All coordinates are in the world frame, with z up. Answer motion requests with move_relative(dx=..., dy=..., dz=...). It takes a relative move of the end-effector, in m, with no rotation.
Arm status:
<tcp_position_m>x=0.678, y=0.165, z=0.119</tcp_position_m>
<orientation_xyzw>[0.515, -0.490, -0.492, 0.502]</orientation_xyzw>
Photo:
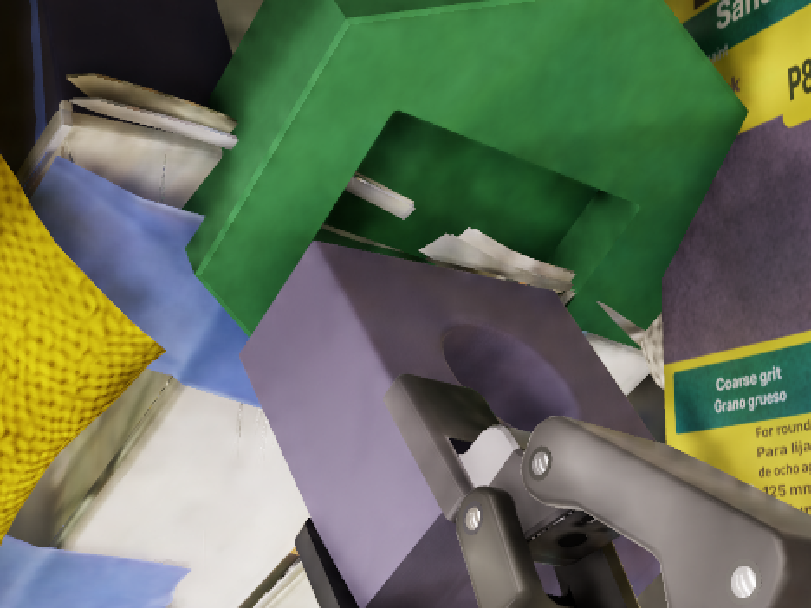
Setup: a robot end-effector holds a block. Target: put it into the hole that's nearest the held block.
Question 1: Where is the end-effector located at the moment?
x=0.678, y=0.165, z=0.119
